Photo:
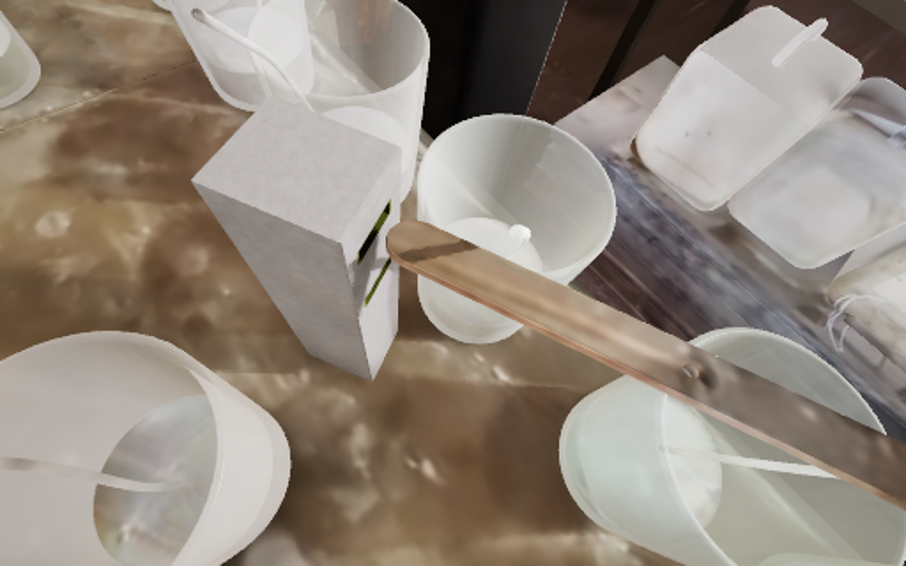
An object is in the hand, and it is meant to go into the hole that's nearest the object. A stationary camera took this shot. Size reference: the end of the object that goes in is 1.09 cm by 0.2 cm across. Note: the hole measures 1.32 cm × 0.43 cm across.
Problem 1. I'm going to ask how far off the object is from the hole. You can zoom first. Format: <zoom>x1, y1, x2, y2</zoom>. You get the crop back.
<zoom>310, 120, 560, 370</zoom>
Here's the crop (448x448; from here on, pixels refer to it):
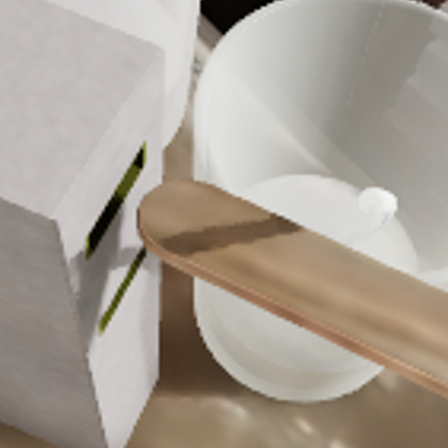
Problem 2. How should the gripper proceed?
Tilt the object's back end 3 degrees toward the top of the picture and 5 degrees further from the camera, pivoting on its leading end. Turn it 8 degrees anticlockwise, as seen from its back end. Shift the object 1.0 mm toward the bottom of the picture and 2.3 mm further from the camera. Then guide it straight in.
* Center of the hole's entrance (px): (117, 199)
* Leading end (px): (143, 200)
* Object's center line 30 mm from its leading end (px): (403, 323)
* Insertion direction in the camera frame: [-0.92, -0.38, 0.05]
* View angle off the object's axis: 71 degrees
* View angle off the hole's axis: 74 degrees
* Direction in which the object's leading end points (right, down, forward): [-0.89, -0.43, 0.14]
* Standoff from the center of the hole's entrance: 3.3 mm
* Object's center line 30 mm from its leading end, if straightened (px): (406, 309)
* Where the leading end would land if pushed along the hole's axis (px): (115, 188)
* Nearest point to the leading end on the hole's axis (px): (144, 211)
